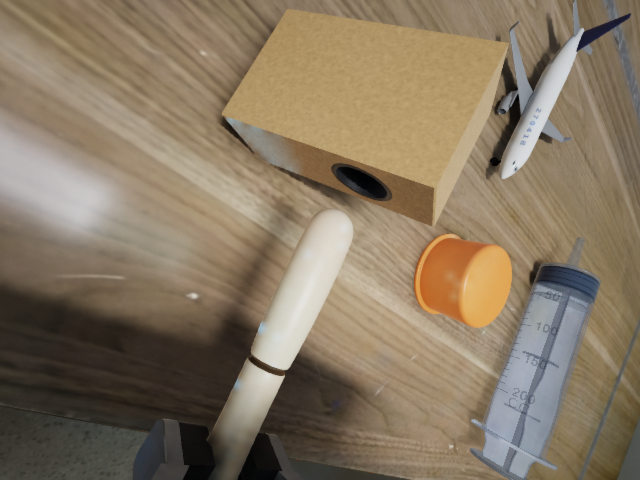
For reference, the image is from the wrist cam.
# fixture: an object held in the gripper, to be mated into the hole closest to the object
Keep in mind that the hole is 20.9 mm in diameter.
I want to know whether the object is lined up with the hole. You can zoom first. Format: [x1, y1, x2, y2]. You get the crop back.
[230, 130, 500, 400]
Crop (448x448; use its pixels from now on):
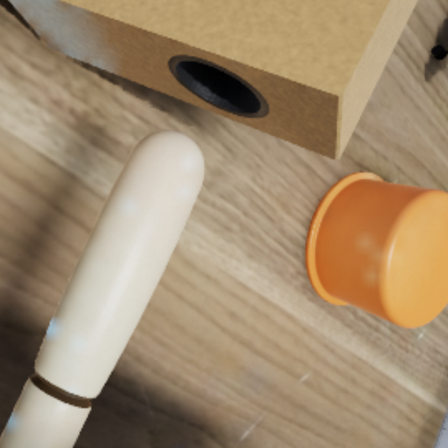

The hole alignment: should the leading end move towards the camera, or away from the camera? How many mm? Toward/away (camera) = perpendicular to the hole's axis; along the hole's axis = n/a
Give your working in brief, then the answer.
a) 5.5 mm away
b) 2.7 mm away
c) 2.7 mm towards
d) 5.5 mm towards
Leading end at [182, 135], hole at [217, 88]
Gap along the axis ≈ 14.5 mm
Pushed straight in, it lands at [214, 76]
Its miss has a component of 8.8 px towards the camera
Scale that way ≈ 1.61 px/mm
Offset = 8.8 / 1.61 = 5.5 mm
=> a

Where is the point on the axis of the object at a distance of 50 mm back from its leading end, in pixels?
[75, 359]

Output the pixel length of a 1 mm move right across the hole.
4.5

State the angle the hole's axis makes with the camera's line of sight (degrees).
70 degrees

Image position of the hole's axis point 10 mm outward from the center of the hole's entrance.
[196, 126]

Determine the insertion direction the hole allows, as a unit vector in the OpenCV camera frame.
[0.47, -0.87, 0.14]

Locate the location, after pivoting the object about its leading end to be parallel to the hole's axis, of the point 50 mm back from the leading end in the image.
[63, 353]
